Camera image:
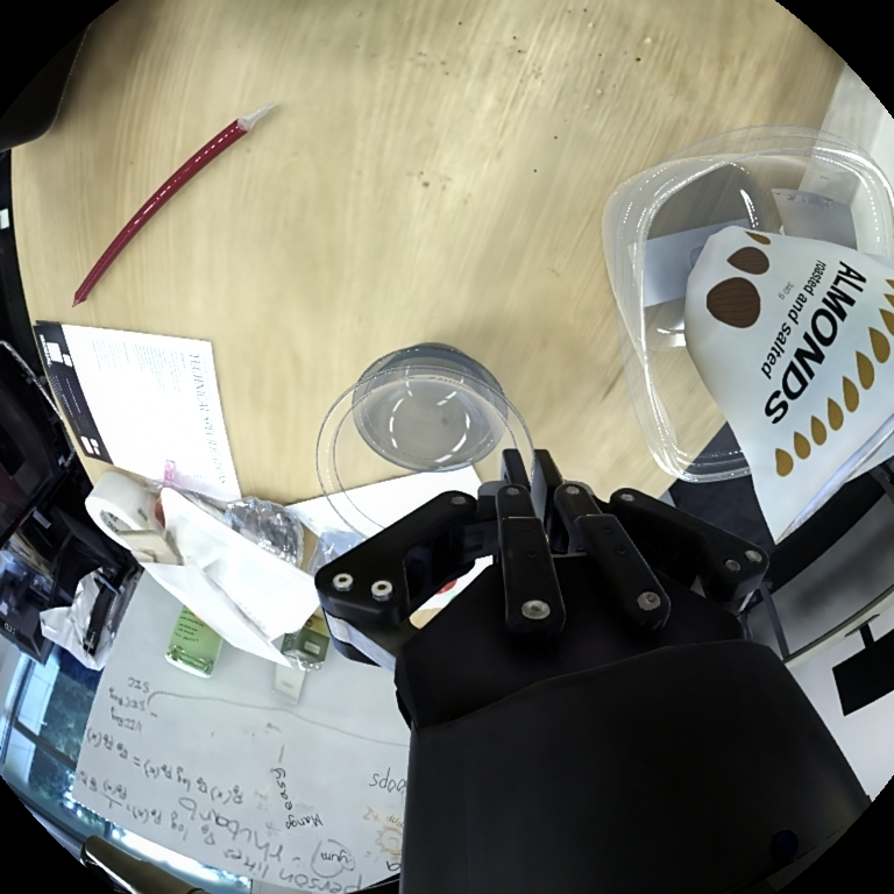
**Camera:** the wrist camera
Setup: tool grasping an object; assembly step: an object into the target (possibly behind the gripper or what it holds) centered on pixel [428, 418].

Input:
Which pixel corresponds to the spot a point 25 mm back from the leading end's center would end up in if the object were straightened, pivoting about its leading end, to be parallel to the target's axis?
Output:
[426, 455]

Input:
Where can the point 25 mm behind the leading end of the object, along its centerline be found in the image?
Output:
[427, 445]

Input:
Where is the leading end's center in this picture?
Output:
[430, 424]

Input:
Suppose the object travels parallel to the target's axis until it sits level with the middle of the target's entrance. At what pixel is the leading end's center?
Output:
[433, 404]

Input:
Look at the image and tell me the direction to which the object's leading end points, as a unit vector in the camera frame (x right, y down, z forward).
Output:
[0.03, -0.47, 0.88]

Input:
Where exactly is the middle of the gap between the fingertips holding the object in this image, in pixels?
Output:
[520, 467]

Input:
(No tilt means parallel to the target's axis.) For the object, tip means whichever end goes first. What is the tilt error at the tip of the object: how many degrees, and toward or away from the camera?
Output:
15° away from the camera

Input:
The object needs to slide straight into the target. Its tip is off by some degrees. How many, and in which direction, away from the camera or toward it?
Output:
15 degrees, away from the camera.

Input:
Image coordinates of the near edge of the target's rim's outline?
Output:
[437, 358]

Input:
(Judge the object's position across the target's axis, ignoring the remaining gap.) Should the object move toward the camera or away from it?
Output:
away

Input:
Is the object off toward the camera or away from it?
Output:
toward

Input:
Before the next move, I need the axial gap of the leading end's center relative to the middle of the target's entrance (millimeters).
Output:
19.4
